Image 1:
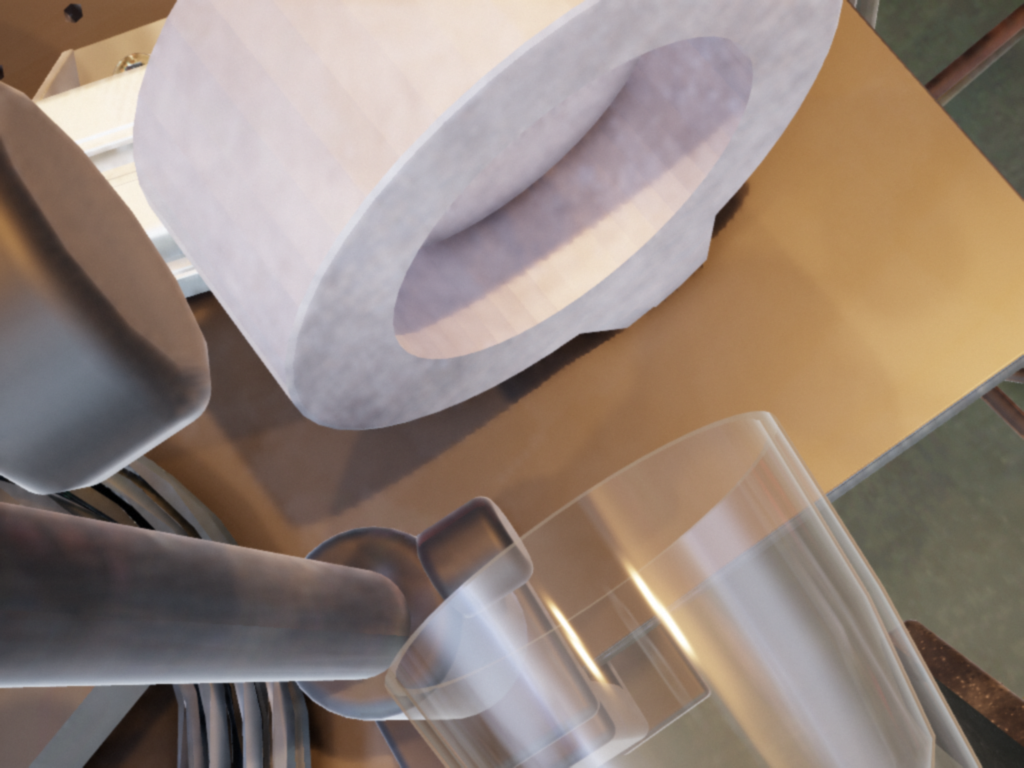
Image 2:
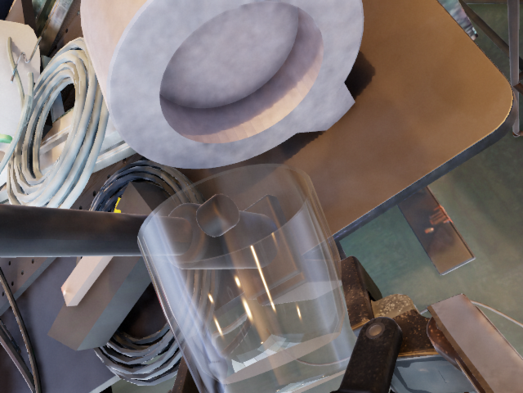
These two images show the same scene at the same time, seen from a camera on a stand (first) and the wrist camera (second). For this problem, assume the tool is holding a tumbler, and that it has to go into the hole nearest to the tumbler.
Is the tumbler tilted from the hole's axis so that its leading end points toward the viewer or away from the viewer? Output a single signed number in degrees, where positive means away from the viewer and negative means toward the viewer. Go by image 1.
2
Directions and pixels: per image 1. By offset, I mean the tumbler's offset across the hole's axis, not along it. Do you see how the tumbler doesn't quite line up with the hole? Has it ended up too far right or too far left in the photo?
It's ended up too far left.
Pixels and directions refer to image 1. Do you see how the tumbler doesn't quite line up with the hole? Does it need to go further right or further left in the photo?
It needs to go further right.
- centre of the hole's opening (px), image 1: (577, 209)
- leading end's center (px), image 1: (586, 559)
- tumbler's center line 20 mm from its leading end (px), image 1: (657, 660)
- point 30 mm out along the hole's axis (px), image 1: (685, 335)
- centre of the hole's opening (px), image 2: (245, 83)
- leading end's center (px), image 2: (229, 220)
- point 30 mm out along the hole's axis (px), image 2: (273, 132)
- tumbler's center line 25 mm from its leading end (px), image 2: (249, 273)
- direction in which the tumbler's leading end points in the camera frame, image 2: [-0.36, -0.82, 0.45]
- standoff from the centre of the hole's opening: 49.9 mm
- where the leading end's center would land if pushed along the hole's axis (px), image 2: (190, 134)
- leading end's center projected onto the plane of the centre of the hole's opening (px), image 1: (412, 334)
